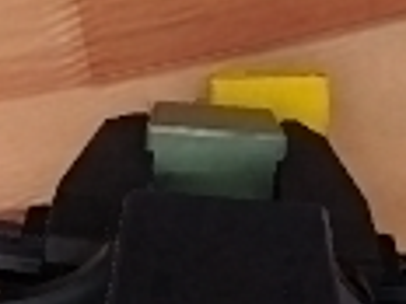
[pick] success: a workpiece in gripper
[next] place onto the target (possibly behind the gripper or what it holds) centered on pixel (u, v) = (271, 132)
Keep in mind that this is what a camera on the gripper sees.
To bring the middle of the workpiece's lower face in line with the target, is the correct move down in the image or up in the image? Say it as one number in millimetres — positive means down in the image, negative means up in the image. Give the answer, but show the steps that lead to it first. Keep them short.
Leading end at [209, 163], target at [271, 132]
Gap along the axis ≈ 8.3 mm
Pushed straight on, it lands at [208, 158]
Its miss has a component of 26.4 px down in the image
Scale that way ≈ 3.95 px/mm
Offset = 26.4 / 3.95 = 6.7 mm
Answer: -6.7
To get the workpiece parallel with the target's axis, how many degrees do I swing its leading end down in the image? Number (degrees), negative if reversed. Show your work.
Leading end at [209, 163]
20 mm back along its center line: [210, 186]
If it were straight, that would be at [210, 176]
The difference has a component of 9.9 px down in the image
At about 4.52 px/mm, that's 9.9 / 4.52 = 2.2 mm
Its rear end leans asin(2.2 / 20) = 6° that way, so its leading end points up in the image
Answer: 6
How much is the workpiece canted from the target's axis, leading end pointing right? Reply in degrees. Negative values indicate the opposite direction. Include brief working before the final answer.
Leading end at [209, 163]
20 mm back along its center line: [210, 186]
If it were straight, that would be at [210, 176]
The difference has a component of 0.3 px right
At about 4.67 px/mm, that's 0.3 / 4.67 = 0.1 mm
Its rear end leans asin(0.1 / 20) = 0° that way
Answer: 0
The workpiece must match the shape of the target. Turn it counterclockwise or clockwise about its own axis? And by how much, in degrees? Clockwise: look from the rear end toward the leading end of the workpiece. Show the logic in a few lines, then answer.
Across its leading end, its midline runs from [149, 159] to [268, 166]
Matched to the target, that would run from [149, 164] to [269, 162]
So it's rolled about 5° clockwise
Answer: counterclockwise, 5°
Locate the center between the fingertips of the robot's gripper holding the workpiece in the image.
[211, 154]
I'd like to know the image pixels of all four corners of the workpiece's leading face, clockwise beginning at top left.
[153, 98], [273, 106], [263, 224], [145, 217]
